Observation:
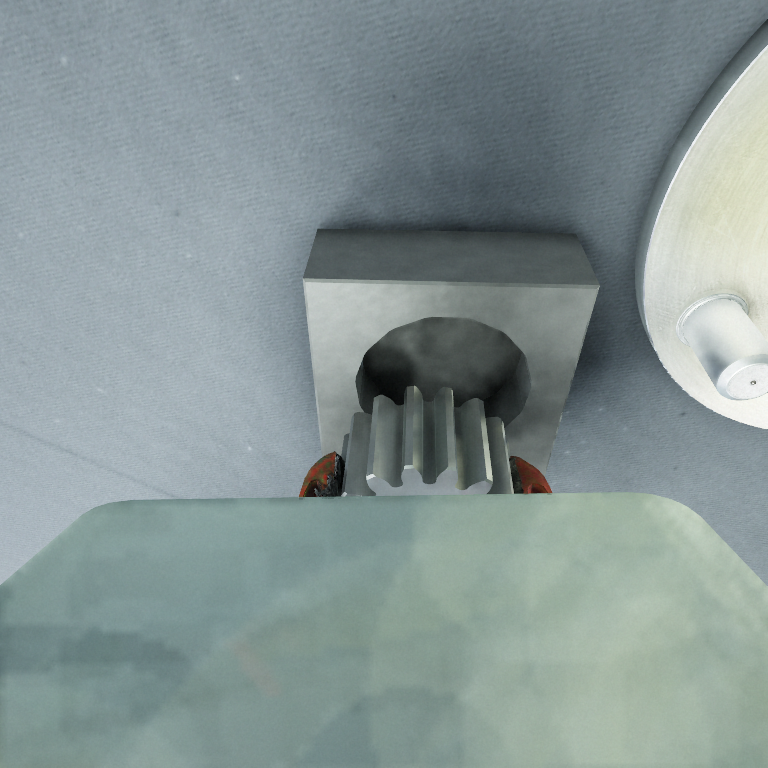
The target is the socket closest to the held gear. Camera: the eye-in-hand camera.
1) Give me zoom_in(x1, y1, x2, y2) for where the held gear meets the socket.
zoom_in(260, 210, 630, 580)
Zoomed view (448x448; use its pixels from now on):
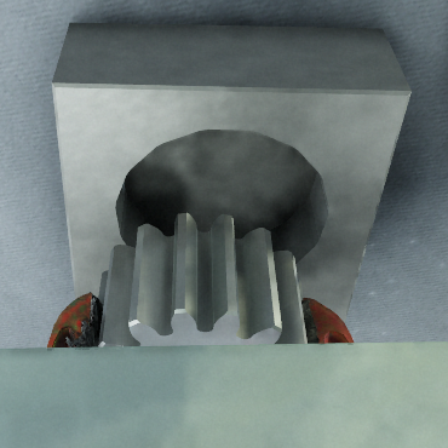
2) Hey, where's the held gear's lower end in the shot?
(200, 283)
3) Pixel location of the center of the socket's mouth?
(220, 216)
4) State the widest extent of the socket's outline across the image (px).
213 px
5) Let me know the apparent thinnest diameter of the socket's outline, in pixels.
158 px
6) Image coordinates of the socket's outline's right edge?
(328, 213)
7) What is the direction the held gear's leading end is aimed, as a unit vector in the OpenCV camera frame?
[0.05, -0.66, 0.75]
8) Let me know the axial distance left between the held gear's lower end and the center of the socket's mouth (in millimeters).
8.3 mm
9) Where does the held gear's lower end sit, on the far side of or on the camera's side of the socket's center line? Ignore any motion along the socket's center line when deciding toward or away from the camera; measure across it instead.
far side
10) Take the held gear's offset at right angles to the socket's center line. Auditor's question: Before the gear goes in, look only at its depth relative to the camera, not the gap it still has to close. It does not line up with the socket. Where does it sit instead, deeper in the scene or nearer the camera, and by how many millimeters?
Deeper in the scene, 11.8 mm
